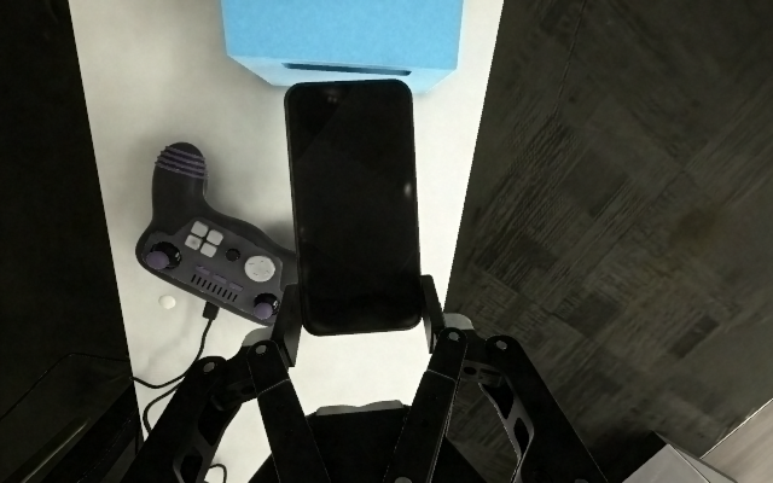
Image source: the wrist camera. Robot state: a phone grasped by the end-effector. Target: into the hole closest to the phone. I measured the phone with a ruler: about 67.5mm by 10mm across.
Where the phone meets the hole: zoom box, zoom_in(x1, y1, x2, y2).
zoom_in(140, 0, 550, 410)
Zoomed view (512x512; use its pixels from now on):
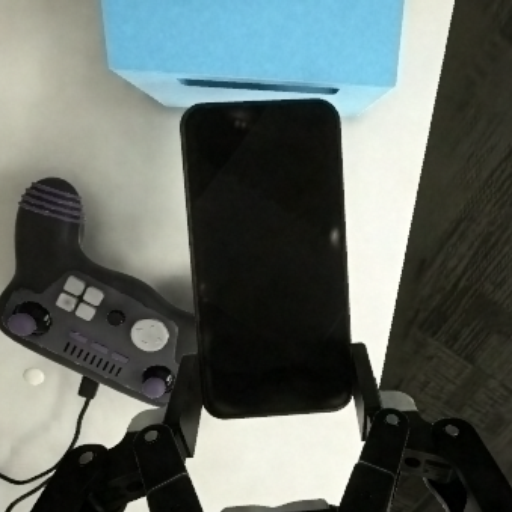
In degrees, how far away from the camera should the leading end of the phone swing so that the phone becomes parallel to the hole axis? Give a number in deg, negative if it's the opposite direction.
-14
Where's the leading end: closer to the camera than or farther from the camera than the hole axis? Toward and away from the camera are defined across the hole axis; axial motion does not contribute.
closer
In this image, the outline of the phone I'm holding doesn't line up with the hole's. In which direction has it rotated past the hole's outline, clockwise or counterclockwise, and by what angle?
Counterclockwise, 2°.
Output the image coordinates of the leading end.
(260, 104)
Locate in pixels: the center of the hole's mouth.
(259, 87)
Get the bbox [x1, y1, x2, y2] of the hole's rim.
[175, 78, 340, 94]
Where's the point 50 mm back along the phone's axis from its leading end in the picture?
(267, 222)
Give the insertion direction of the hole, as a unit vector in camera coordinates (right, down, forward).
[0.04, -0.95, -0.31]
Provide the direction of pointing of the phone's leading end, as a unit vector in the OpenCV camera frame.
[-0.06, -1.00, -0.08]
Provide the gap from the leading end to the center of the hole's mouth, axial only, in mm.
9.0 mm
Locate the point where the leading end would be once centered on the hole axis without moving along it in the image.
(259, 109)
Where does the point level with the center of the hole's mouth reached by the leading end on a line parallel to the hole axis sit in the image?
(260, 80)
